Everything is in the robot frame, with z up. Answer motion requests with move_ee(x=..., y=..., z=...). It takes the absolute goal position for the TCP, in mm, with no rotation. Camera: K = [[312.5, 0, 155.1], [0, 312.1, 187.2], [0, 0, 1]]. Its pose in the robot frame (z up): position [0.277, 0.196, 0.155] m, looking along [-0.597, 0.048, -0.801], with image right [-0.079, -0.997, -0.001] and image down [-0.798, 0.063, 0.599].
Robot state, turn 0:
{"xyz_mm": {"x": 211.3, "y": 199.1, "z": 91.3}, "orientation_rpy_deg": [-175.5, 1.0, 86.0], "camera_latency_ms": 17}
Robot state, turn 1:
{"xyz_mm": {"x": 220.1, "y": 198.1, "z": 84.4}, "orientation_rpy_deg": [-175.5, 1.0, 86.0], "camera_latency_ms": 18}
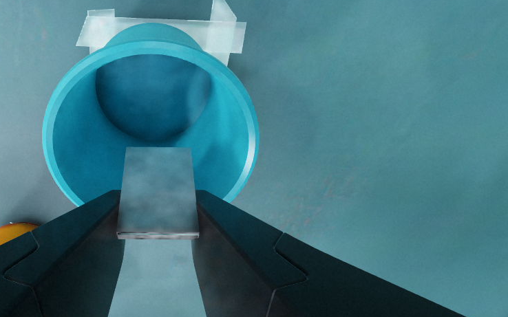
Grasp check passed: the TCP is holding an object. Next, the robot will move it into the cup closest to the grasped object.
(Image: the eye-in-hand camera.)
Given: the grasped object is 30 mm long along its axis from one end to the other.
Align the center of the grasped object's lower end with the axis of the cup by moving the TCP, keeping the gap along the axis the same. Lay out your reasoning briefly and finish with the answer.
Now at {"x": 220.1, "y": 198.1, "z": 84.4}
Move by {"x": 6.0, "y": 1.9, "z": 0.0}
x: 220.1 + 6.0 = 226.1
y: 198.1 + 1.9 = 200.0
z: 84.4 + 0.0 = 84.4
Answer: move_ee(x=226.1, y=200.0, z=84.4)

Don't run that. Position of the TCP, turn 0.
{"x": 211.3, "y": 199.1, "z": 91.3}

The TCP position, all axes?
{"x": 220.1, "y": 198.1, "z": 84.4}
